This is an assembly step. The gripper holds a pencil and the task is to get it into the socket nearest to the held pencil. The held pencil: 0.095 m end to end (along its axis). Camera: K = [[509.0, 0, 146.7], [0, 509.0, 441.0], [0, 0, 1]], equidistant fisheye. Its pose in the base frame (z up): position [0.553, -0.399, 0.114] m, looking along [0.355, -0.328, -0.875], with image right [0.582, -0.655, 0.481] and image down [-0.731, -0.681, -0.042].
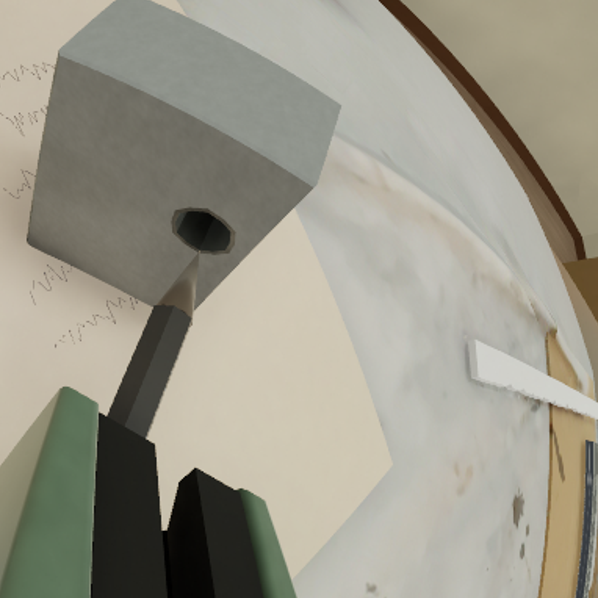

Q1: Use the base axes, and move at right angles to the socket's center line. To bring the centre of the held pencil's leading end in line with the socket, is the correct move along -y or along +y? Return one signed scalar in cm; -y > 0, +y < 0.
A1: -0.14

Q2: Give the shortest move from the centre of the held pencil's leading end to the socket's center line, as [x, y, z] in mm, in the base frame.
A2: [-0.4, 1.4, 1.2]

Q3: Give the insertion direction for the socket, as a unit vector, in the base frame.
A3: [0.96, 0.27, 0.00]

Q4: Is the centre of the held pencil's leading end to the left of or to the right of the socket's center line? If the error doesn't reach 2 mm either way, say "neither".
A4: neither

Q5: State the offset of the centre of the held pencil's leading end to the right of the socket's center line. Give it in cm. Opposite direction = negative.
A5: 0.09

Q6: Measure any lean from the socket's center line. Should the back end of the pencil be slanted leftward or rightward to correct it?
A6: It should be slanted leftward.

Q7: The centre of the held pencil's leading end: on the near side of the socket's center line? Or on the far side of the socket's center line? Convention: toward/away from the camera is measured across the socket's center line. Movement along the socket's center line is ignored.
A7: far side

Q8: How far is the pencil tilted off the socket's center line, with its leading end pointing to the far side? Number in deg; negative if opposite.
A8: 3.3

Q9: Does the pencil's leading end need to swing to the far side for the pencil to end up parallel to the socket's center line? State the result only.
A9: no
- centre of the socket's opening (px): (202, 231)
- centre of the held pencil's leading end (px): (199, 251)
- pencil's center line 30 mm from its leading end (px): (138, 398)
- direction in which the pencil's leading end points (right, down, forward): [0.34, -0.89, 0.31]
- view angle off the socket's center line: 51.2 degrees
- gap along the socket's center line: 0.30 cm
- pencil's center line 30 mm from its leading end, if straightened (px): (130, 399)
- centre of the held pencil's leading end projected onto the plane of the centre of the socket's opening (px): (205, 239)
